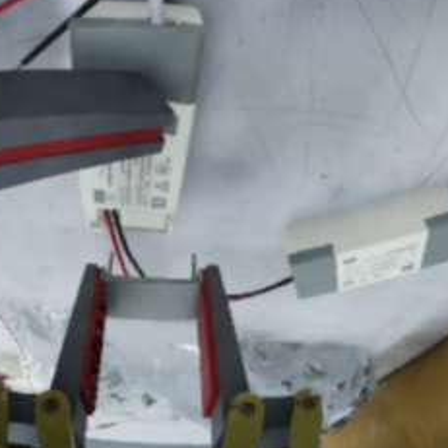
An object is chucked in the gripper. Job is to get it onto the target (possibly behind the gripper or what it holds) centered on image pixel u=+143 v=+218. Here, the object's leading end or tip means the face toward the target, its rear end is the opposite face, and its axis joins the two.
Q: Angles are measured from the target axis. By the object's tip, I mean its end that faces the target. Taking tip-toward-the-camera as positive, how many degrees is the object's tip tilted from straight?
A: -10 degrees
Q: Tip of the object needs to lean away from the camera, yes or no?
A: No
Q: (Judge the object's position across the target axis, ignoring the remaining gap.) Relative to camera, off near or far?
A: Far
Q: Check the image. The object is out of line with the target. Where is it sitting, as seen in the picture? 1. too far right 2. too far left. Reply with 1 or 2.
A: 1
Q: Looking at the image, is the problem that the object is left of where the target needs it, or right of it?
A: It's right of it.
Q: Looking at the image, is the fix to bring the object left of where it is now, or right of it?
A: The fix is to bring it left.
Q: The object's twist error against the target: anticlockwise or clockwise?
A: The twist error is anticlockwise.
